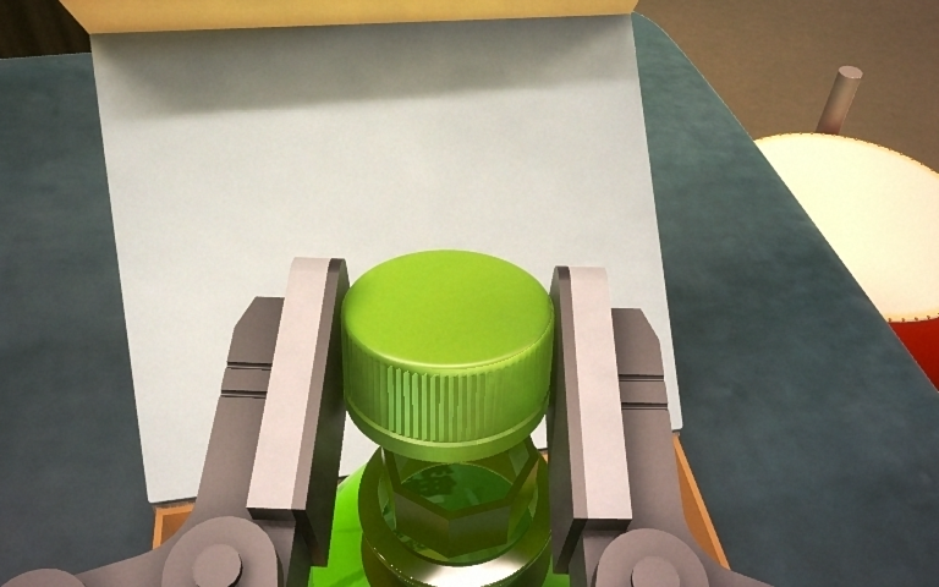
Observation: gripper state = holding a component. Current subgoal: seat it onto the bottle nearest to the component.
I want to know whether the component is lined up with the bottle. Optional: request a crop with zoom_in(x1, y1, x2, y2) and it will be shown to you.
zoom_in(230, 227, 590, 587)
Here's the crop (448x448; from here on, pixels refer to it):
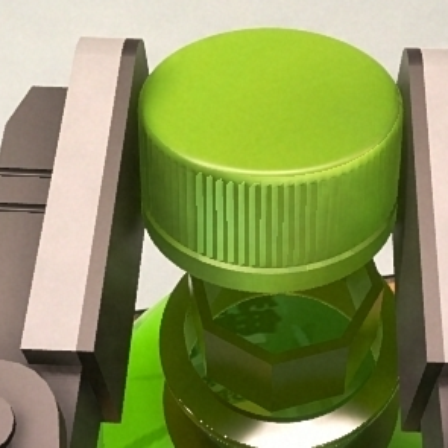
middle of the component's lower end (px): [269, 201]
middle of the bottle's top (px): [285, 275]
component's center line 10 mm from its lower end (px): [270, 134]
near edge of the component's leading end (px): [266, 294]
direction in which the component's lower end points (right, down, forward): [-0.02, 0.83, 0.56]
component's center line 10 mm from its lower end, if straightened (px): [270, 147]
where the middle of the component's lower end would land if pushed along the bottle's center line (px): [269, 259]

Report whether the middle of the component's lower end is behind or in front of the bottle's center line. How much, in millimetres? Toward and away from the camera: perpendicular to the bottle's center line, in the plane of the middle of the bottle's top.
behind, 2.3 mm

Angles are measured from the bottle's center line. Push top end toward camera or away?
toward

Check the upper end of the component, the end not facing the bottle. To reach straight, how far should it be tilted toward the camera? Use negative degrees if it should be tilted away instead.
12°
